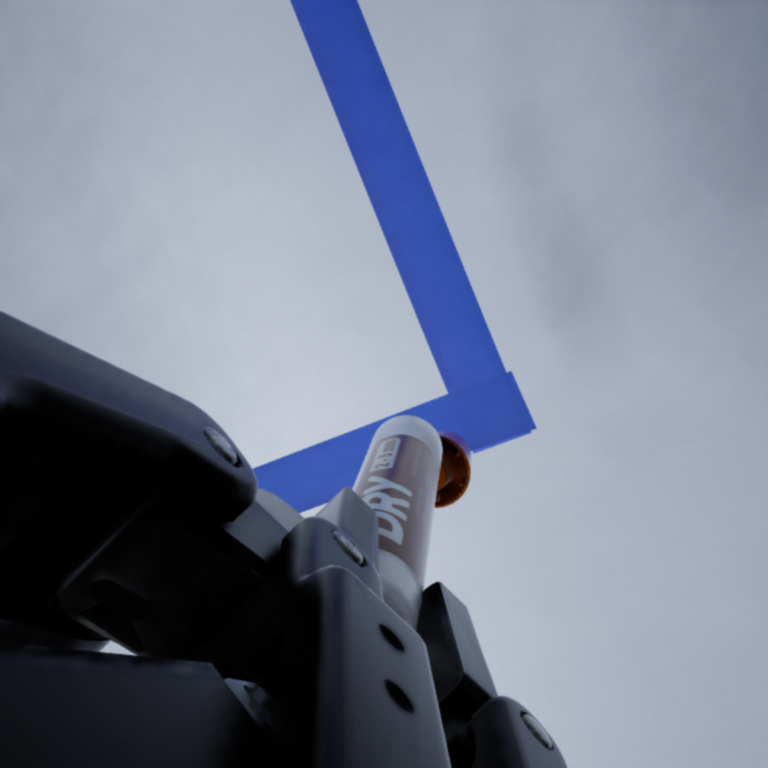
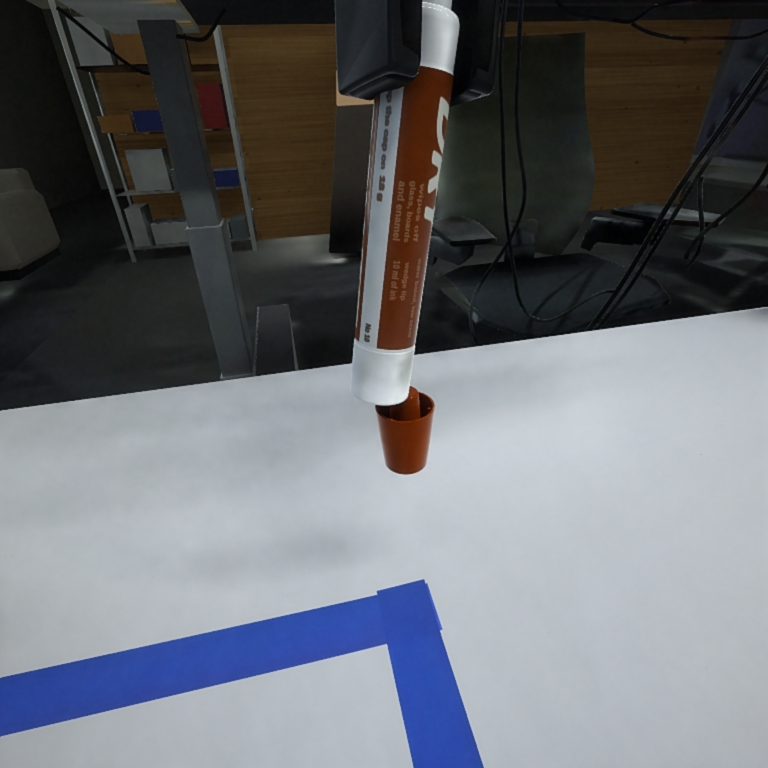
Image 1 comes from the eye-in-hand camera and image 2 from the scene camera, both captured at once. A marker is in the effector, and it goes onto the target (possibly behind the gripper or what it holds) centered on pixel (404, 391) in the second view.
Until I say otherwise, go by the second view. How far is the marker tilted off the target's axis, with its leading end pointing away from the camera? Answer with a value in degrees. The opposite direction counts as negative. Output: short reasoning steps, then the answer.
If it were straight, the marker would be seen about 59° from end-on
It's seen about 63° from end-on
Its back end leans 63 - 59 = 4° away from the camera, so its leading end points towards the camera
Final answer: -4
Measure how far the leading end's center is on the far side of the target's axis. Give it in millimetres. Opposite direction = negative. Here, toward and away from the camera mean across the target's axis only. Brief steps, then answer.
The second view: leading end at (379, 391), target at (404, 391)
The first view: leading end at (406, 449), target at (429, 475)
Let g be the gap along the axis, d the offset away from the second view's camera, and s the offset to the right in the second view
s ≈ -7.9 mm
In the second view it looks -0.1 mm out along the axis: 0.85 g + 0.52 d + 0.02 s = -0.1
In the first view it looks -1.5 mm out along the axis: 0.25 g - 0.72 d + 0.65 s = -1.5
Solving: g = 2.6 mm, d = -4.1 mm
Final answer: -4.1
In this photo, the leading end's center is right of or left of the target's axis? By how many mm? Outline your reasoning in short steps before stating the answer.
Leading end at (379, 391), target at (404, 391)
Gap along the axis ≈ 2.6 mm
Pushed straight on, it lands at (379, 399)
Its miss has a component of 25.2 px left
Scale that way ≈ 3.21 px/mm
Offset = 25.2 / 3.21 = 7.9 mm
Final answer: Left, 7.9 mm
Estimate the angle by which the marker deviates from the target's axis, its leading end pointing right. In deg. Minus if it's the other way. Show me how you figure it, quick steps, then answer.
Leading end at (379, 391)
50 mm back along its center line: (398, 218)
If it were straight, that would be at (370, 220)
The difference has a component of 28.4 px right
At about 3.96 px/mm, that's 28.4 / 3.96 = 7.2 mm
Its back end leans asin(7.2 / 50) = 8° that way, so its leading end points left
Final answer: -8
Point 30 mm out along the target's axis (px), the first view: (408, 502)
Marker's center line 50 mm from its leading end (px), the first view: (386, 524)
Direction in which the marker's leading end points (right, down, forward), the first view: [0.10, -0.22, 0.97]
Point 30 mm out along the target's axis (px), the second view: (402, 300)
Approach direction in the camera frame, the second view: [0.04, 0.86, 0.50]
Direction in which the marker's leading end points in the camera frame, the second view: [-0.10, 0.89, 0.43]
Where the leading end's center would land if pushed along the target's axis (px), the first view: (408, 447)
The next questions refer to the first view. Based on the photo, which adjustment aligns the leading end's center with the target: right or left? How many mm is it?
Right, 5.4 mm
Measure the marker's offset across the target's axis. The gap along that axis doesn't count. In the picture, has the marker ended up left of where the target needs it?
Yes
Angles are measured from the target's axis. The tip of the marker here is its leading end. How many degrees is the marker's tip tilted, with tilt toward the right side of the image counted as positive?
-6°
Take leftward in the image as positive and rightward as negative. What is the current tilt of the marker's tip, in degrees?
6°
